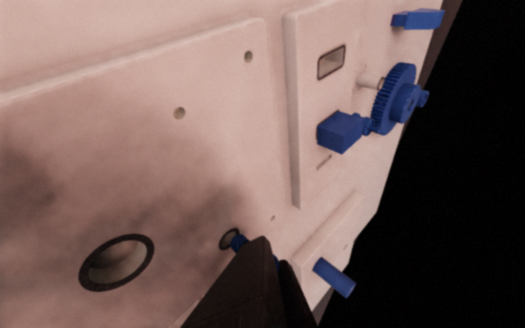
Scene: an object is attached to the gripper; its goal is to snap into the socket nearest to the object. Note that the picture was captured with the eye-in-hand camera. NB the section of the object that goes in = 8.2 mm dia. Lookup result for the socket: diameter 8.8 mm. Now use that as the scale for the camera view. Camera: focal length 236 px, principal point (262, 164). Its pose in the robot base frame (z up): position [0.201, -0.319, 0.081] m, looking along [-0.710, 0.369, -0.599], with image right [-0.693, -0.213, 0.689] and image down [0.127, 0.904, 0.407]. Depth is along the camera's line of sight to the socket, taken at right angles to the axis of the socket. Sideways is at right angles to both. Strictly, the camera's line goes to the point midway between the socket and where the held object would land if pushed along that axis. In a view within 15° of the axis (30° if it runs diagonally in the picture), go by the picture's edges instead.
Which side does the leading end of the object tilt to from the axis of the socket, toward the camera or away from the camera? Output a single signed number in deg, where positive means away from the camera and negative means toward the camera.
27
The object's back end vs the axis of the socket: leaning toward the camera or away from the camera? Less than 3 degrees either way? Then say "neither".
Toward
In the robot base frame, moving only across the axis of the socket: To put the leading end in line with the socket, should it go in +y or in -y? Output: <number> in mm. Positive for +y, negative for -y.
1
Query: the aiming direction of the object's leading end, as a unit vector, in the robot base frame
[-0.32, 0.33, -0.89]
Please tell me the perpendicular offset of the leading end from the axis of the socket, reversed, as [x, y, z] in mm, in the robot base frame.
[1.4, 1.2, 0.0]
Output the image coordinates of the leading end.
(238, 242)
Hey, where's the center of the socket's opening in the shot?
(229, 239)
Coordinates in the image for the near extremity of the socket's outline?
(225, 235)
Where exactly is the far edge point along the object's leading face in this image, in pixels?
(243, 247)
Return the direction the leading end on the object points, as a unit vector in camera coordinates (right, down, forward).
[-0.46, -0.10, 0.88]
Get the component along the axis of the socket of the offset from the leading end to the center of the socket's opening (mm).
5
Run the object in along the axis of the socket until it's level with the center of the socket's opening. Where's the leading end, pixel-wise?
(232, 236)
